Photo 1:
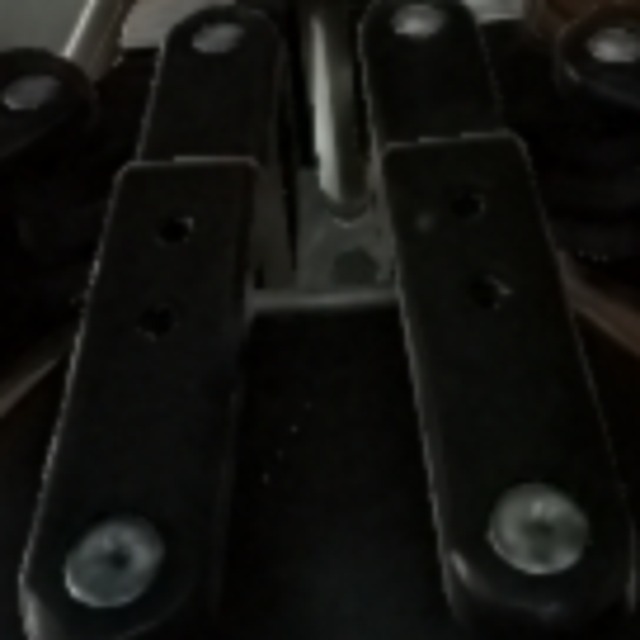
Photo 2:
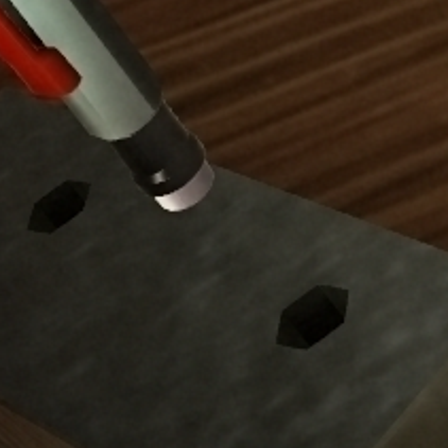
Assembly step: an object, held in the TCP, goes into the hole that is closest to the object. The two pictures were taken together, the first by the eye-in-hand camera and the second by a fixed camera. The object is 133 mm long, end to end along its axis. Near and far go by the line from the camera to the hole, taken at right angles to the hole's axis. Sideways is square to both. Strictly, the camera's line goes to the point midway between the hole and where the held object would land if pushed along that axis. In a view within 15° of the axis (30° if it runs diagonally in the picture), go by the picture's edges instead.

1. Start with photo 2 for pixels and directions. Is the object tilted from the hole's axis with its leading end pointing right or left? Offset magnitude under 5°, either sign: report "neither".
neither
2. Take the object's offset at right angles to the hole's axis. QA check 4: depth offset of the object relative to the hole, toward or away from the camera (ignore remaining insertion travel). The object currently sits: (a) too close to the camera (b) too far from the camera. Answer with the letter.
b
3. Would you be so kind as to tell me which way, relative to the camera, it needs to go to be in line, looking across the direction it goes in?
Toward the camera
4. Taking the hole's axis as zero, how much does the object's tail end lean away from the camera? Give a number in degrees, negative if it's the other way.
0
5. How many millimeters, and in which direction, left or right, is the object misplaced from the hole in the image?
2.0 mm, left
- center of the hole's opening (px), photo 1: x=354, y=273
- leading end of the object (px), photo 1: x=349, y=208
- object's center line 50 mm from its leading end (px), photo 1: x=335, y=66
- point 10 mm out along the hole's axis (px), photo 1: x=352, y=251
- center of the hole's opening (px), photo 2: x=312, y=316
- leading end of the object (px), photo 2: x=189, y=190
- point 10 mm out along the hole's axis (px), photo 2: x=265, y=256
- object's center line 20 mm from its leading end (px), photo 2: x=84, y=54
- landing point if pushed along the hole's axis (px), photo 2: x=290, y=319
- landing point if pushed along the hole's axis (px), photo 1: x=353, y=256
